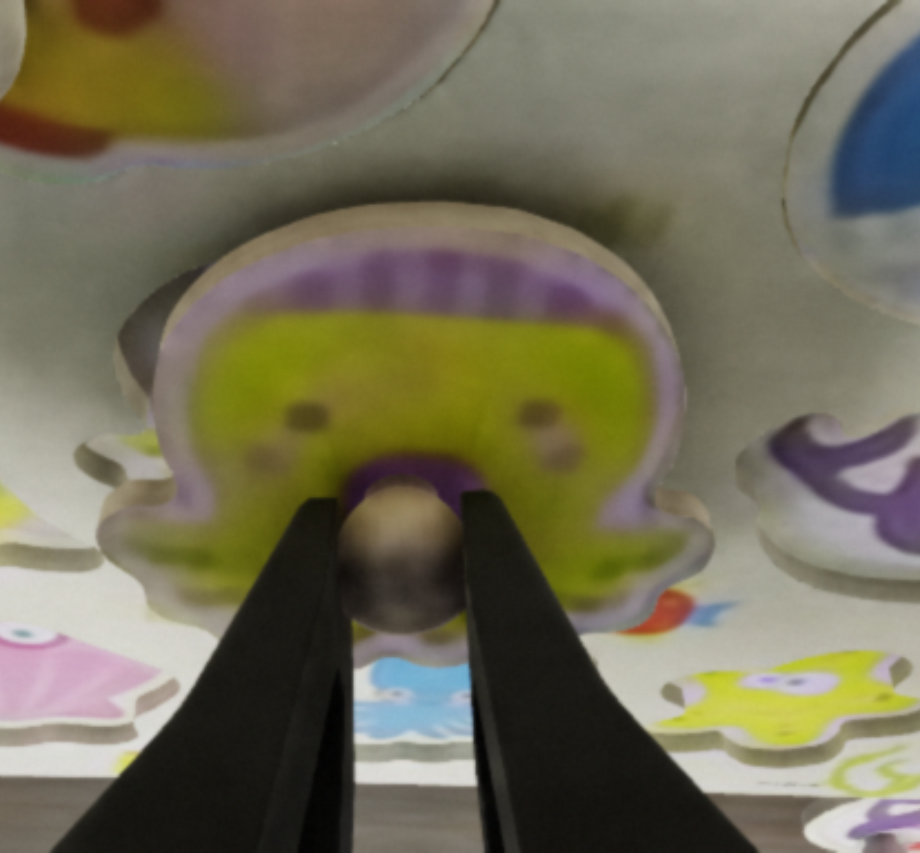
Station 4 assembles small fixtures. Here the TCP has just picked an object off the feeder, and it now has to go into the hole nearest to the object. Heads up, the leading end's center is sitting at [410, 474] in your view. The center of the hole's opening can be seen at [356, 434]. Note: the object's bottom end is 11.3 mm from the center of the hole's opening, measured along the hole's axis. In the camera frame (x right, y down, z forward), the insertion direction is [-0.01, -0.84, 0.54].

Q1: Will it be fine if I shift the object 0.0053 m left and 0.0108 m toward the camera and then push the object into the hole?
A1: No. That move goes the wrong way. Swing the object's rear end 14 deg away from the camera, pivoting on its leading end. Move the object 0.0053 m left and 0.0108 m away from the camera. Then slide it straight in.
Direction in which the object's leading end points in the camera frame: [-0.01, -0.68, 0.73]
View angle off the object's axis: 45 deg
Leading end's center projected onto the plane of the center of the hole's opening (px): [408, 376]
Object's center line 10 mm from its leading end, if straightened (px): [412, 569]
